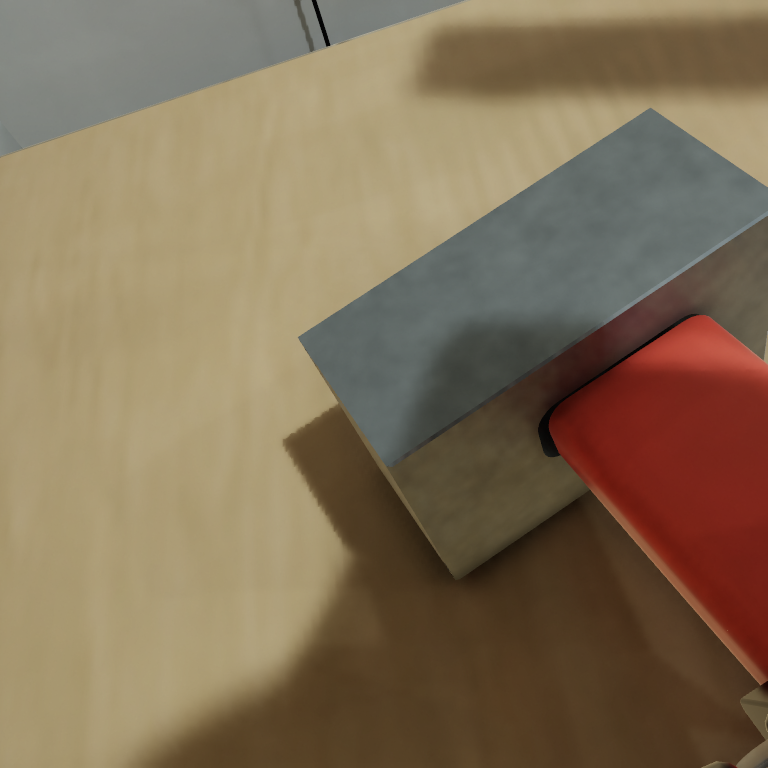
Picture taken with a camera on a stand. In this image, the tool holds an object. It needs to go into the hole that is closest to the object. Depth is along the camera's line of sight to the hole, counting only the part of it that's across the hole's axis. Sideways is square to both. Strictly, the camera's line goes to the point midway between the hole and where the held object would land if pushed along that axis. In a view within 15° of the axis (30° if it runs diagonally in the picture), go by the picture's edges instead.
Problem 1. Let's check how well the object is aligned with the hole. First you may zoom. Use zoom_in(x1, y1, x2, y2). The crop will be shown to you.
zoom_in(378, 200, 768, 590)
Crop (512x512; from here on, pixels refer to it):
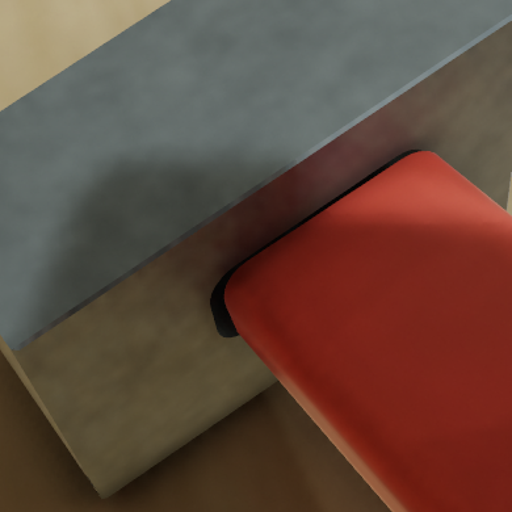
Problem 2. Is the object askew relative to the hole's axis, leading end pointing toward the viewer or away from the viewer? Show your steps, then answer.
If it were straight, the object would be seen about 64° from end-on
It's seen about 55° from end-on
Its tail end leans 64 - 55 = 9° toward the viewer, so its leading end points away from the viewer
Answer: away
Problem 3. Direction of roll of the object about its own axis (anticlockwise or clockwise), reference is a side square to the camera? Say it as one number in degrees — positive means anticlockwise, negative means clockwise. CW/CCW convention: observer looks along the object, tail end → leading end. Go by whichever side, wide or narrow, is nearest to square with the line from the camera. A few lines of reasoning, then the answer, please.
Across its leading end, its midline runs from (229, 316) to (441, 176)
Square to the camera, that would run from (243, 333) to (432, 154)
So it's rolled about 17° clockwise
Answer: -17
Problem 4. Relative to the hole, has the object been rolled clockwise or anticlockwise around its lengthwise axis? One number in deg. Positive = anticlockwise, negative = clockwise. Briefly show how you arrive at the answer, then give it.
Across its leading end, its midline runs from (229, 316) to (441, 176)
Matched to the hole, that would run from (228, 312) to (441, 179)
So it's rolled about 3° anticlockwise
Answer: 3
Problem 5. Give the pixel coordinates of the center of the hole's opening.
(320, 246)
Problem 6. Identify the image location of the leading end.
(335, 246)
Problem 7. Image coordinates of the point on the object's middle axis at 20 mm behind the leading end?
(412, 320)
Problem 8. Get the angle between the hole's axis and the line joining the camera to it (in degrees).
64°
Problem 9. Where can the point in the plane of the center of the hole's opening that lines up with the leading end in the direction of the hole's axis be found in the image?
(327, 237)
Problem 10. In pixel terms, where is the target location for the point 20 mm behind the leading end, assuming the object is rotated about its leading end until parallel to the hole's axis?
(417, 327)
